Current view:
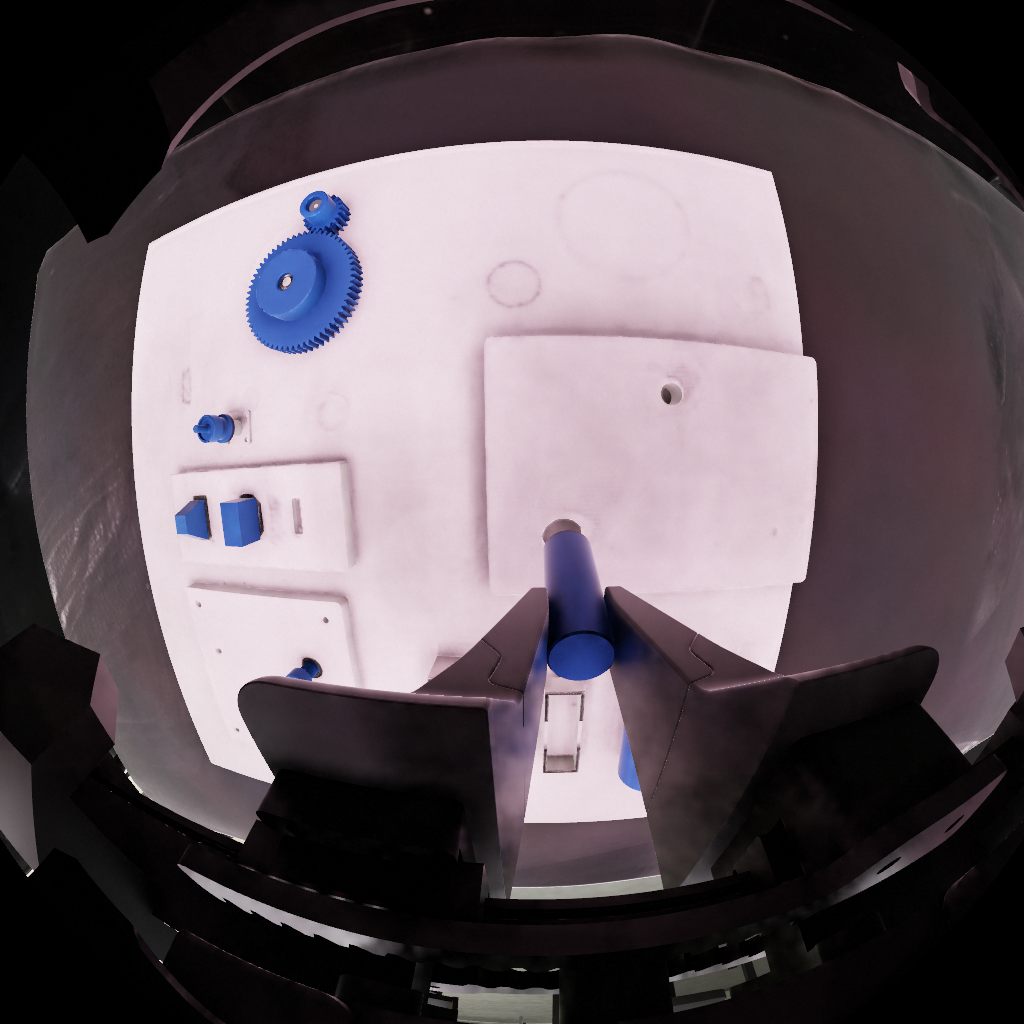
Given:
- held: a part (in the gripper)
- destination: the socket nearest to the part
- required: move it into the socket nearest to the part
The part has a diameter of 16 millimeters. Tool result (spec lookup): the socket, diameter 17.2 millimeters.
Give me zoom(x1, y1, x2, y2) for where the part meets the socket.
zoom(400, 440, 650, 690)
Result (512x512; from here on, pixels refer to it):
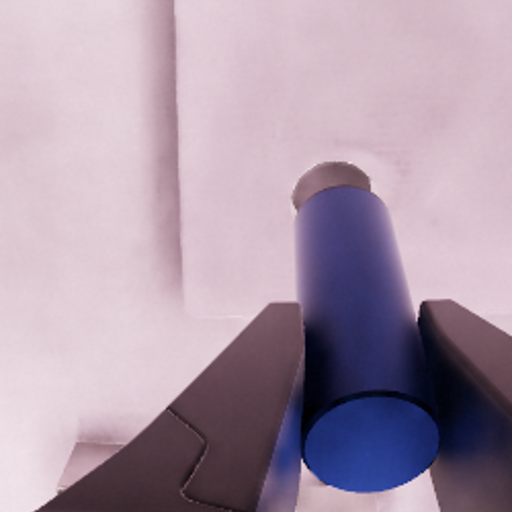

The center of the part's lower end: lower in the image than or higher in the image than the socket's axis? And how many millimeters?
3.7 mm higher

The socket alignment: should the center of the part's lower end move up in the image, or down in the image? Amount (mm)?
3.7 mm down

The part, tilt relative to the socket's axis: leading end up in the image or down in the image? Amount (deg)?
14° up

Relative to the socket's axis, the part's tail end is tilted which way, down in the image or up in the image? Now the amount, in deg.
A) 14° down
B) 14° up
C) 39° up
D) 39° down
A
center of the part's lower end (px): (342, 228)
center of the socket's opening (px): (334, 204)
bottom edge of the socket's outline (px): (333, 246)
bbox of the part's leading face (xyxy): [292, 183, 392, 270]
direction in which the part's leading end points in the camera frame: [0.05, -0.40, 0.91]
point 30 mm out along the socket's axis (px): (346, 247)

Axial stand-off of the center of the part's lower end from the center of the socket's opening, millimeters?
Unclear when looking along the axis: roughly 24 to 42 mm. A look from the side would help.
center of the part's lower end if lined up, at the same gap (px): (347, 250)
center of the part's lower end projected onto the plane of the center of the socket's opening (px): (330, 185)
